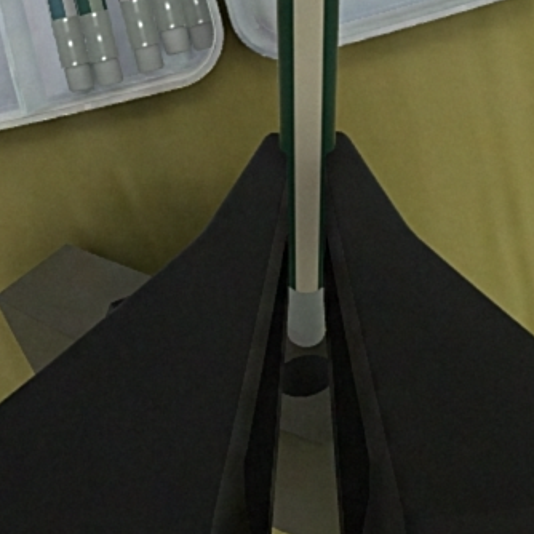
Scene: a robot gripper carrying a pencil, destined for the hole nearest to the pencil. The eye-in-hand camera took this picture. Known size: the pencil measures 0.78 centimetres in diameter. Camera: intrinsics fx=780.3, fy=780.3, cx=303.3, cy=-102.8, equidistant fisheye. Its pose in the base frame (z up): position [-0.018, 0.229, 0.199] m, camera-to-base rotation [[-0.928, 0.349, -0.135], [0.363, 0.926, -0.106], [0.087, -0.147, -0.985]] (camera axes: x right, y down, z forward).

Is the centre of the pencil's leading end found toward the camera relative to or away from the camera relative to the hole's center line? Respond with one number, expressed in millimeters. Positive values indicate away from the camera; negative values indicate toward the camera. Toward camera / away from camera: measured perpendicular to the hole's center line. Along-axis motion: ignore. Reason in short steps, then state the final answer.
Leading end at [306, 333], hole at [305, 375]
Gap along the axis ≈ 1.7 mm
Pushed straight in, it lands at [308, 339]
Its miss has a component of 33.5 px away from the camera
Scale that way ≈ 3.83 px/mm
Offset = 33.5 / 3.83 = 8.7 mm
=> 8.7
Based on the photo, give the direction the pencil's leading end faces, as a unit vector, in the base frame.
[0.26, 0.79, -0.56]
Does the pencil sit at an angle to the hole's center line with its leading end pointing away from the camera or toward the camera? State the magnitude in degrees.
away, 16 degrees
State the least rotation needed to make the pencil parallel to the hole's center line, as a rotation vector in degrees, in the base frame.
[16, 1, 9]
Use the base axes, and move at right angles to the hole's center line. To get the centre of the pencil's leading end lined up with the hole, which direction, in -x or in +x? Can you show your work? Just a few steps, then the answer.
Move right ≈ -2.3 mm, along [-0.99, 0.11, -0.03]
Move away from the camera ≈ -8.7 mm, along [0.00, -0.32, -0.95]
x: -2.3 × -0.99 + -8.7 × 0.0 = 2.3 mm
=> +x
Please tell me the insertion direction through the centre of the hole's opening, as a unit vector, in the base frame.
[0.12, 0.94, -0.32]
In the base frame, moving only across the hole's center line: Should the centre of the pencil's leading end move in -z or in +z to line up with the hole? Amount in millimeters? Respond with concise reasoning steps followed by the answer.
Move right ≈ -2.3 mm, along [-0.99, 0.11, -0.03]
Move away from the camera ≈ -8.7 mm, along [0.00, -0.32, -0.95]
z: -2.3 × -0.03 + -8.7 × -0.95 = 8.3 mm
=> +z, 8.3 mm
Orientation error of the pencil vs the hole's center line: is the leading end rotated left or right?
left
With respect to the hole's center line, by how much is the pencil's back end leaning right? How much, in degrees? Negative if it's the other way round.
9
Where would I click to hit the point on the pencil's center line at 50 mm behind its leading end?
[307, 136]
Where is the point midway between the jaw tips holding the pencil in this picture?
[306, 162]
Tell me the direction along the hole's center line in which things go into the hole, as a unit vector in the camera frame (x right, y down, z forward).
[0.21, 0.96, 0.20]
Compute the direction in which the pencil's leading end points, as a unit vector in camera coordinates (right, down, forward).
[0.00, 0.90, 0.44]
